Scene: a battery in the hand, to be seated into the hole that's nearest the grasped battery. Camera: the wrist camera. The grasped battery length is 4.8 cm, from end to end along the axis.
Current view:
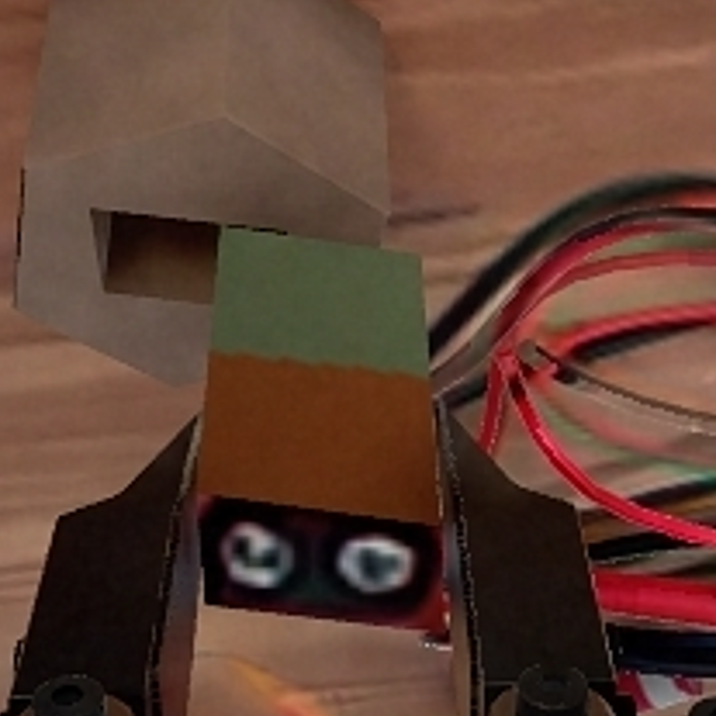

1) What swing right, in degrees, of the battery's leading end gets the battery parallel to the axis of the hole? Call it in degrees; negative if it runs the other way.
-1
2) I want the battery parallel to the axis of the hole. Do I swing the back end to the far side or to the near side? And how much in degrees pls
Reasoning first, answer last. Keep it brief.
Leading end at [326, 291]
30 mm back along its center line: [325, 451]
If it were straight, that would be at [328, 483]
The difference has a component of 28.9 px to the near side
At about 5.22 px/mm, that's 28.9 / 5.22 = 5.5 mm
Its back end leans asin(5.5 / 30) = 11° that way, so its leading end points to the far side
Answer: far side, 11 degrees
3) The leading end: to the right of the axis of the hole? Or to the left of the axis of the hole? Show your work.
Leading end at [326, 291], hole at [196, 263]
Gap along the axis ≈ 12.8 mm
Pushed straight in, it lands at [325, 220]
Its miss has a component of 127.9 px right
Scale that way ≈ 7.44 px/mm
Offset = 127.9 / 7.44 = 17.2 mm
Answer: right
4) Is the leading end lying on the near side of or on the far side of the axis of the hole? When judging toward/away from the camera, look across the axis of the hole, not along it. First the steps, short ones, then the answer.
Leading end at [326, 291], hole at [196, 263]
Gap along the axis ≈ 12.8 mm
Pushed straight in, it lands at [325, 220]
Its miss has a component of 46.7 px to the near side
Scale that way ≈ 5.12 px/mm
Offset = 46.7 / 5.12 = 9.1 mm
Answer: near side
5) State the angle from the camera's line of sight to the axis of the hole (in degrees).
47 degrees
